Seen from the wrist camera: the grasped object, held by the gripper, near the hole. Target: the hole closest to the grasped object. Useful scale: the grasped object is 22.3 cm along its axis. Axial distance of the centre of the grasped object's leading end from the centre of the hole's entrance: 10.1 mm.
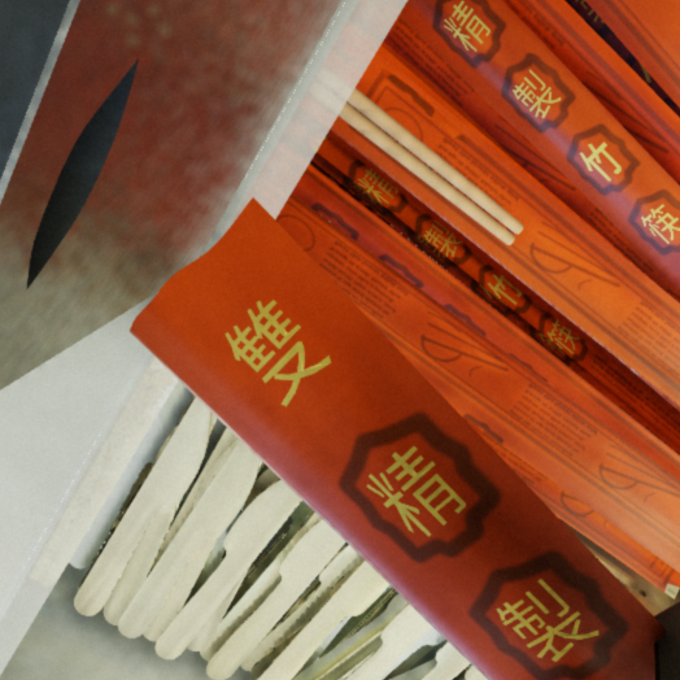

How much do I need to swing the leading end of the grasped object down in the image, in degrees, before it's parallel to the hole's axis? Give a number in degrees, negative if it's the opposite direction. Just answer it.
11
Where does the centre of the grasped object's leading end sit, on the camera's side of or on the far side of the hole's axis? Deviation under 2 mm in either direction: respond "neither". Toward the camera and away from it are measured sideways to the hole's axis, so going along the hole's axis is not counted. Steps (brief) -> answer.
Leading end at (184, 264), hole at (77, 182)
Gap along the axis ≈ 10.1 mm
Pushed straight in, it lands at (115, 216)
Its miss has a component of 50.5 px away from the camera
Scale that way ≈ 3.21 px/mm
Offset = 50.5 / 3.21 = 15.7 mm
Answer: far side
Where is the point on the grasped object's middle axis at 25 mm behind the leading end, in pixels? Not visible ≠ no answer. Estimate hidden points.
(321, 402)
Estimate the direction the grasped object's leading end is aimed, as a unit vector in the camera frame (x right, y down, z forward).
[-0.68, -0.72, -0.17]
